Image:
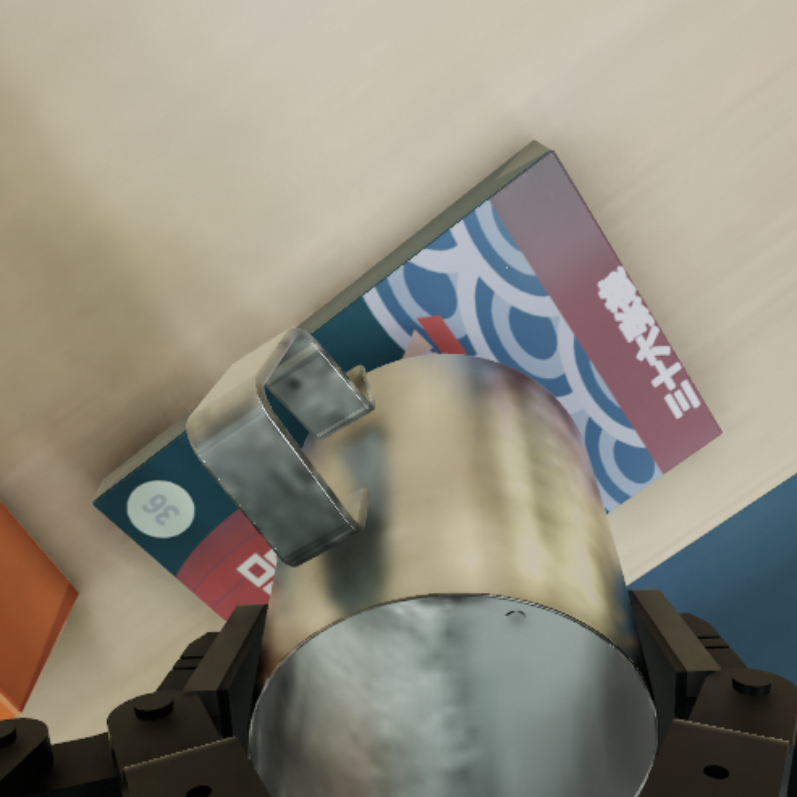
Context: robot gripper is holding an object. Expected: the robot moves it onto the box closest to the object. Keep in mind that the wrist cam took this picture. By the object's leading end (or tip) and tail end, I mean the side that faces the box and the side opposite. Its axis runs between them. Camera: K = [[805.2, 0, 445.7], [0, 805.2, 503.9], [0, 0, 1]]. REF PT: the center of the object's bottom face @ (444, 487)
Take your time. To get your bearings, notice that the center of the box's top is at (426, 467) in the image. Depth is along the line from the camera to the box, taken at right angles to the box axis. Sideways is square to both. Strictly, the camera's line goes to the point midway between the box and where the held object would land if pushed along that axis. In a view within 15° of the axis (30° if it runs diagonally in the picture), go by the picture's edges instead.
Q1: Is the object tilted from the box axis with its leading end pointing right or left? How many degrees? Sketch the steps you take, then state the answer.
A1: Leading end at (444, 487)
50 mm back along its center line: (449, 624)
If it were straight, that would be at (495, 606)
The difference has a component of 50.0 px left
At about 5.47 px/mm, that's 50.0 / 5.47 = 9.1 mm
Its tail end leans asin(9.1 / 50) = 10° that way, so its leading end points right
Answer: 10° right
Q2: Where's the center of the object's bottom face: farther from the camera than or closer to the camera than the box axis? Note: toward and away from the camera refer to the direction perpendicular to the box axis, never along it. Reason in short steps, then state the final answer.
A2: Leading end at (444, 487), box at (426, 467)
Gap along the axis ≈ 27.3 mm
Pushed straight on, it lands at (424, 443)
Its miss has a component of 22.0 px closer to the camera
Scale that way ≈ 3.38 px/mm
Offset = 22.0 / 3.38 = 6.5 mm
Answer: closer
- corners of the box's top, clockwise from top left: (88, 504), (560, 138), (724, 435), (325, 713)
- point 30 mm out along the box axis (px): (447, 518)
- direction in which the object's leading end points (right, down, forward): [-0.02, -0.52, 0.85]
